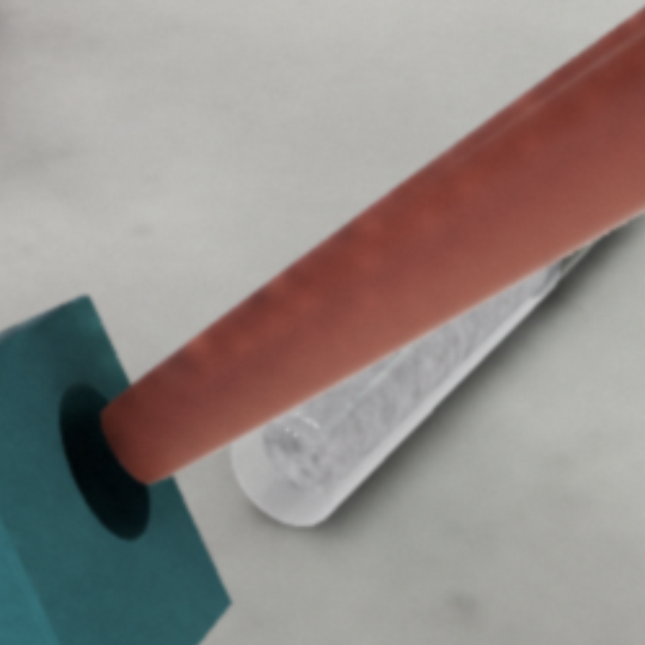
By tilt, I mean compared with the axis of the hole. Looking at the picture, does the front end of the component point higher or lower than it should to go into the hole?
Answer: lower
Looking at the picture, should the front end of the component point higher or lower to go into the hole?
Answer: higher
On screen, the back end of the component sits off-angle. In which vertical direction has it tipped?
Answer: Up
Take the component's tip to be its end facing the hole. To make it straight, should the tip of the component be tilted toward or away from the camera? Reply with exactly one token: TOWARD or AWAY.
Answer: AWAY
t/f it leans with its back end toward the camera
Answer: false
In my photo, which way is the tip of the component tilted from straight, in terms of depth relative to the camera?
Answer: Toward the camera
